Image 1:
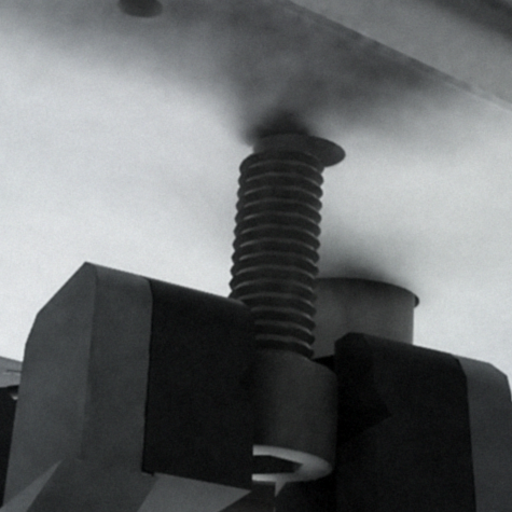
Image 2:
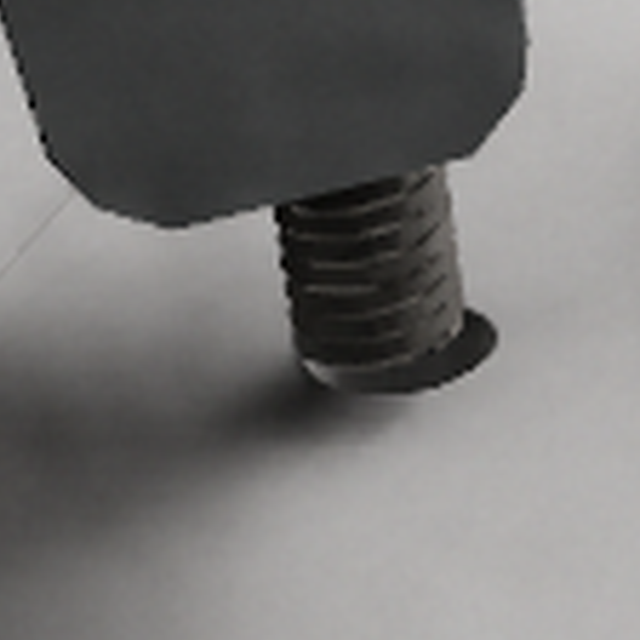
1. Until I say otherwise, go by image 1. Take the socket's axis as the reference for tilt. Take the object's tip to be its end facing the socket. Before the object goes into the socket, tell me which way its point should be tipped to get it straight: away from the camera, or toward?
Toward
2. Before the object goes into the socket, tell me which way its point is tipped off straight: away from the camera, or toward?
Away
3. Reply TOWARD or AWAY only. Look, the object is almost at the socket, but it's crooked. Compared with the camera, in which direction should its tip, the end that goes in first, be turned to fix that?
TOWARD
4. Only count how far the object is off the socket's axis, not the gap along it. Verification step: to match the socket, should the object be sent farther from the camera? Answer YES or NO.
YES
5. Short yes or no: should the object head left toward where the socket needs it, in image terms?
No
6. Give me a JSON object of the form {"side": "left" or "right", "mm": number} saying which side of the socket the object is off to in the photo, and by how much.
{"side": "left", "mm": 2}
